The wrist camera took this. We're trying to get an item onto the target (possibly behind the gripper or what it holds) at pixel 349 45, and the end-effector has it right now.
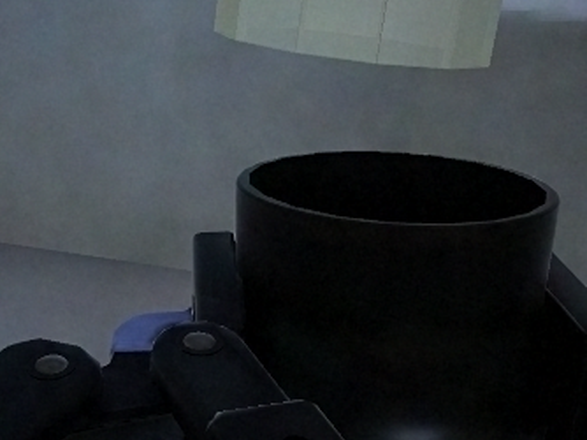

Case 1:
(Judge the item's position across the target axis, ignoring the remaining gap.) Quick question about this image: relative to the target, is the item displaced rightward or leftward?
It's displaced rightward.
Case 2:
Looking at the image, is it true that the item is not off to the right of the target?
No
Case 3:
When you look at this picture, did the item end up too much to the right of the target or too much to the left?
right
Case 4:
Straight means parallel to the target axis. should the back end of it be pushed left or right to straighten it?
left
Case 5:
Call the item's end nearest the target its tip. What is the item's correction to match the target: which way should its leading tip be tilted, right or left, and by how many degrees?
Right, 6 degrees
